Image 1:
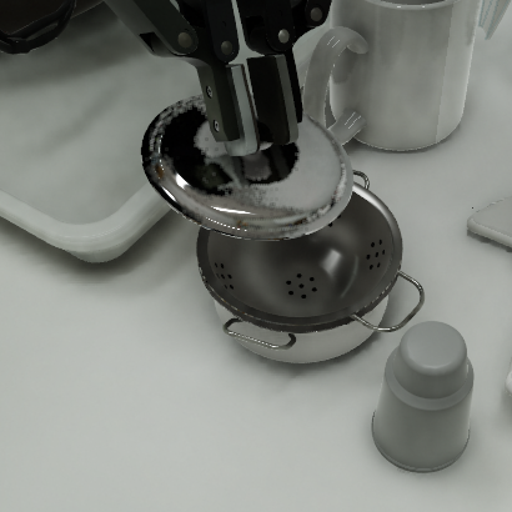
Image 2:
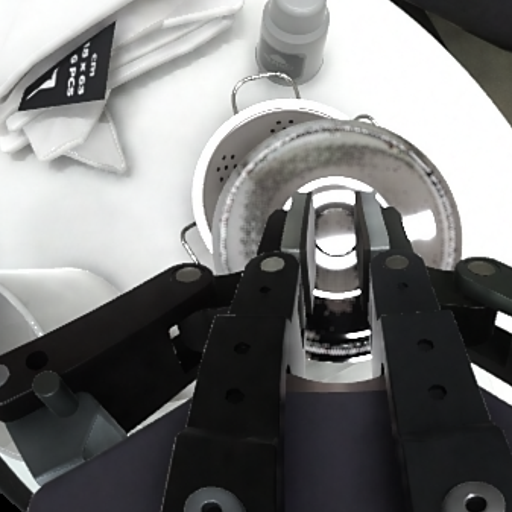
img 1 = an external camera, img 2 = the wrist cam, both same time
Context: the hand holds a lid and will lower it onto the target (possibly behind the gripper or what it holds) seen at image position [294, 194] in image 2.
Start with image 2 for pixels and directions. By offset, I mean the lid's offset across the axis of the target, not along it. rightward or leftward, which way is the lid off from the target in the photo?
rightward
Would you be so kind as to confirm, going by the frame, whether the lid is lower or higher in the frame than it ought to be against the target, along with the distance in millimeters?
Lower, 21.0 mm
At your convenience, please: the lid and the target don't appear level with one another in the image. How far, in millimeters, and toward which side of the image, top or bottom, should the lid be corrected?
Toward the top, 21.0 mm
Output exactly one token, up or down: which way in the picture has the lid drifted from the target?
down
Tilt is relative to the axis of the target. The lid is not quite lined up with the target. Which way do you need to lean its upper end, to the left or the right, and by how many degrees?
To the right, 11°
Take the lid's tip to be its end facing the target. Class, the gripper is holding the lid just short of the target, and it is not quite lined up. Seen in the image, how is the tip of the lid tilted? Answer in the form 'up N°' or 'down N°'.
down 4°
